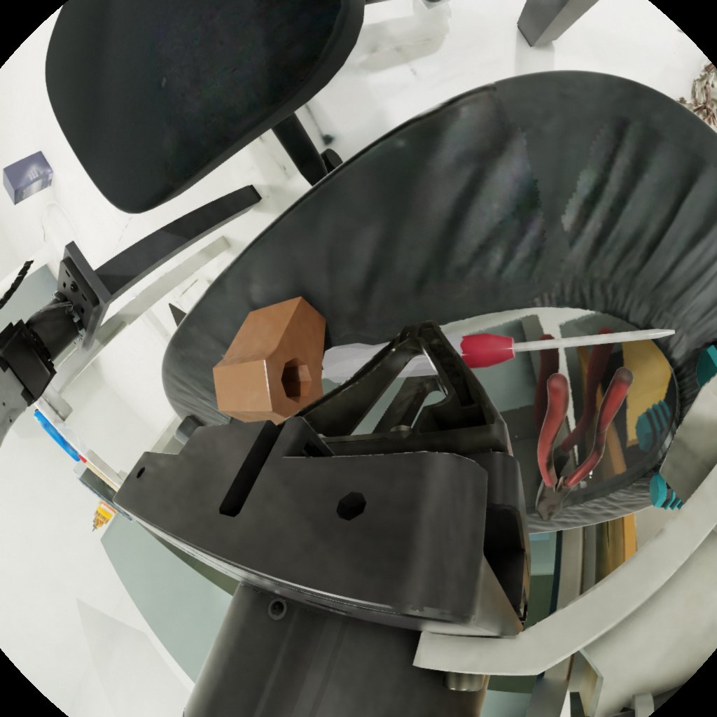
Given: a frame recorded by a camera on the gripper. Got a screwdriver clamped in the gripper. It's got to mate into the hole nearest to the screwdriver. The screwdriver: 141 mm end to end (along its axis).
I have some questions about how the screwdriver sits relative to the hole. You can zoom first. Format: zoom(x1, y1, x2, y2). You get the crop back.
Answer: zoom(210, 250, 480, 520)
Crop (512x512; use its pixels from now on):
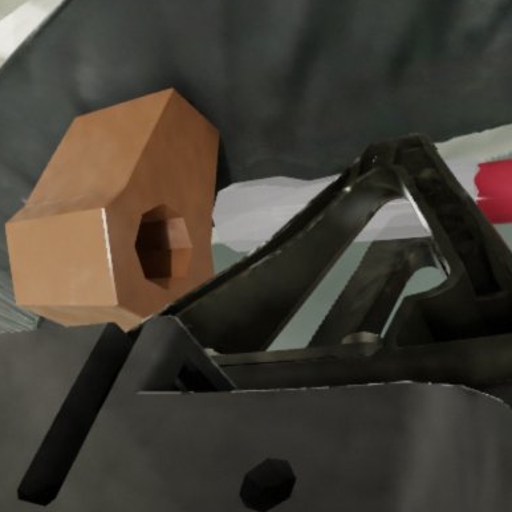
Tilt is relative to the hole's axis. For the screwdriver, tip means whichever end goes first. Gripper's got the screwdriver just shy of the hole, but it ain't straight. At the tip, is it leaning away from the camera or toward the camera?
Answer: Away
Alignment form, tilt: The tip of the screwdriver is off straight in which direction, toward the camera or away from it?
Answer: The tip is off straight by 6° away from the camera.
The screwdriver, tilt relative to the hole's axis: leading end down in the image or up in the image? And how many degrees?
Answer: Up, 1°
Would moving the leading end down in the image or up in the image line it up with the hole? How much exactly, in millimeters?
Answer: Down, 6 mm
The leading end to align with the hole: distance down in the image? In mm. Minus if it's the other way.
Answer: 6
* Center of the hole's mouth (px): (164, 246)
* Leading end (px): (229, 217)
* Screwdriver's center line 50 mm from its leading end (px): (417, 200)
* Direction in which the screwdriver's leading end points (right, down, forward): [-0.80, 0.08, 0.59]
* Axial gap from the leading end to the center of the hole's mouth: 23 mm
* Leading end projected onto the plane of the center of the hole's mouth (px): (160, 226)
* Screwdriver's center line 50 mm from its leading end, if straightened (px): (425, 193)
